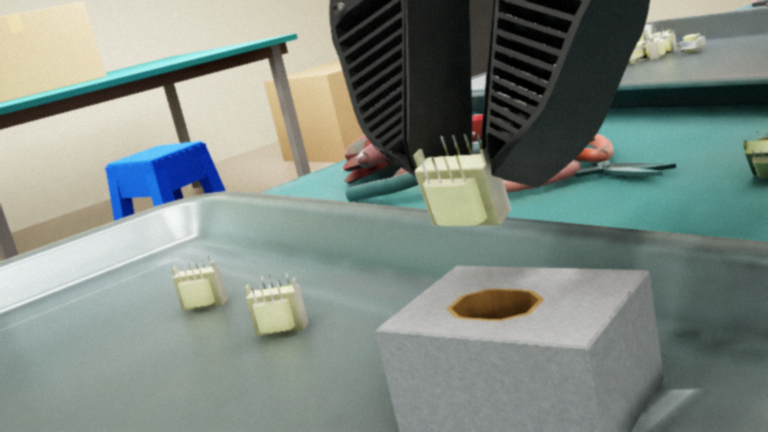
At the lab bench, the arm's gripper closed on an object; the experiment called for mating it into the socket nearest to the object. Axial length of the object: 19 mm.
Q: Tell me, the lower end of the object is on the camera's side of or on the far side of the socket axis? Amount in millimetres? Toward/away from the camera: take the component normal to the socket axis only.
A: camera's side, 1.0 mm
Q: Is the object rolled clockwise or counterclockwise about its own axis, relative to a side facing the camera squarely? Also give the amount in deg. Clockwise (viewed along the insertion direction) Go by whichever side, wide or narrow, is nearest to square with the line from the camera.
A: clockwise, 34 degrees
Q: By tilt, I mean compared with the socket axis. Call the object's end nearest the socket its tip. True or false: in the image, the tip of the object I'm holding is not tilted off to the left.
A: True
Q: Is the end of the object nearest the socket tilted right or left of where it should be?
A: right
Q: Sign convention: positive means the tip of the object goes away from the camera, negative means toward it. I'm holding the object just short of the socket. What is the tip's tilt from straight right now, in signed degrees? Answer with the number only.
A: 11
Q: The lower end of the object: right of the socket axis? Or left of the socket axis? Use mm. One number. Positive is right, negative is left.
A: -1.3
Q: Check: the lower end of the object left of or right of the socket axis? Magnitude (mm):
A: left, 1.3 mm
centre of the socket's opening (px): [494, 304]
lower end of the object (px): [472, 218]
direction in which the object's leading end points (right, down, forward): [0.32, 0.85, 0.42]
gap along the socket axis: 21.8 mm
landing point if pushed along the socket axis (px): [489, 306]
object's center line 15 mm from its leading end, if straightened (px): [459, 154]
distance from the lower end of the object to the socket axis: 1.7 mm
